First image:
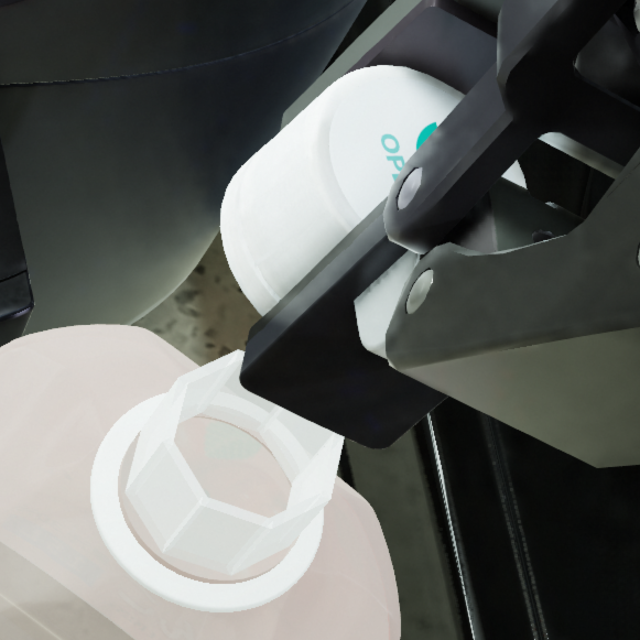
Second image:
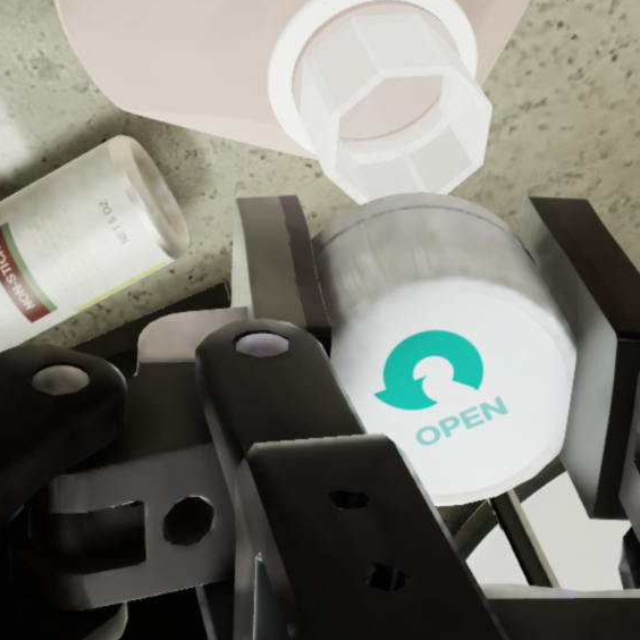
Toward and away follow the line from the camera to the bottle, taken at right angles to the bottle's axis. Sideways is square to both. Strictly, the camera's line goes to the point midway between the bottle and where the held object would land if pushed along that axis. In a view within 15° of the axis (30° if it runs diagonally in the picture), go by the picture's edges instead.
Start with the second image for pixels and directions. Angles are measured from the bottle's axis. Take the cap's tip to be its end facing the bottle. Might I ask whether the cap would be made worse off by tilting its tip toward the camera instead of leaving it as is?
No
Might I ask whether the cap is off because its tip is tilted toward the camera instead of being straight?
No
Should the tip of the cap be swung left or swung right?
It should be swung left.
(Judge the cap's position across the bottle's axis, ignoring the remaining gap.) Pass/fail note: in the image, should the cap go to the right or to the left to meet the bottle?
To the right
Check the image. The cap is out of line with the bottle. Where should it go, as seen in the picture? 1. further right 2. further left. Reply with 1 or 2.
1
